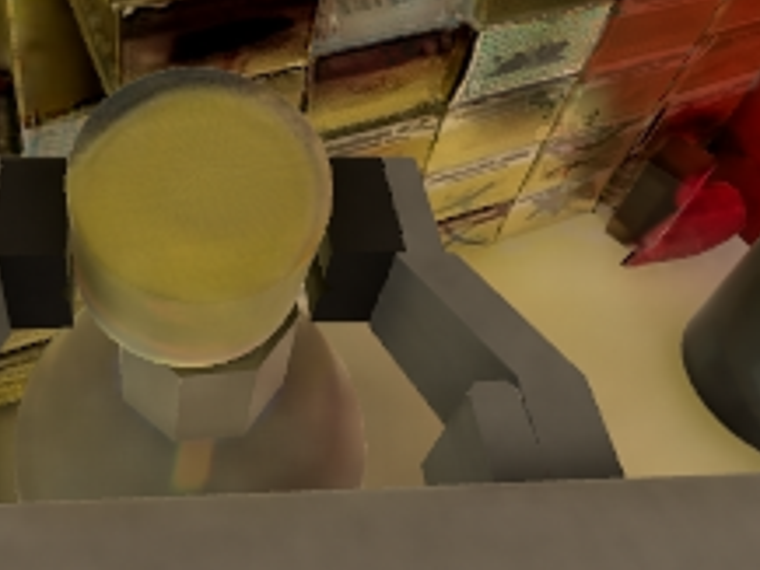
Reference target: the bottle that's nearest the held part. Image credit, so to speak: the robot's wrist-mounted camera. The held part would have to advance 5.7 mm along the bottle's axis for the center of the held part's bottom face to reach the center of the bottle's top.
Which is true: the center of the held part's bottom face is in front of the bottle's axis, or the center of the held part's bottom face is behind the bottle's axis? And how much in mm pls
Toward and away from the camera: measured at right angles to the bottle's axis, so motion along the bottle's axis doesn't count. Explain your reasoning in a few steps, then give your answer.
Bottom at (189, 253), bottle at (207, 290)
Gap along the axis ≈ 5.7 mm
Pushed straight on, it lands at (187, 275)
Its miss has a component of 13.5 px away from the viewer
Scale that way ≈ 5.73 px/mm
Offset = 13.5 / 5.73 = 2.4 mm
Answer: behind, 2.4 mm
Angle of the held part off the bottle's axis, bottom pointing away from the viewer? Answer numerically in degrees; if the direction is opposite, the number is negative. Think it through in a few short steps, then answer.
Bottom at (189, 253)
20 mm back along its center line: (198, 188)
If it were straight, that would be at (196, 164)
The difference has a component of 21.4 px toward the viewer
At about 5.92 px/mm, that's 21.4 / 5.92 = 3.6 mm
Its top leans asin(3.6 / 20) = 10° that way, so its bottom points away from the viewer
Answer: 10
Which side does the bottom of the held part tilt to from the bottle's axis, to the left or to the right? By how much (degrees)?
left, 2°
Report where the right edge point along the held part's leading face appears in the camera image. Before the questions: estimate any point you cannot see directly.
(302, 265)
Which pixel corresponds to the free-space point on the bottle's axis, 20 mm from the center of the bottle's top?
(216, 208)
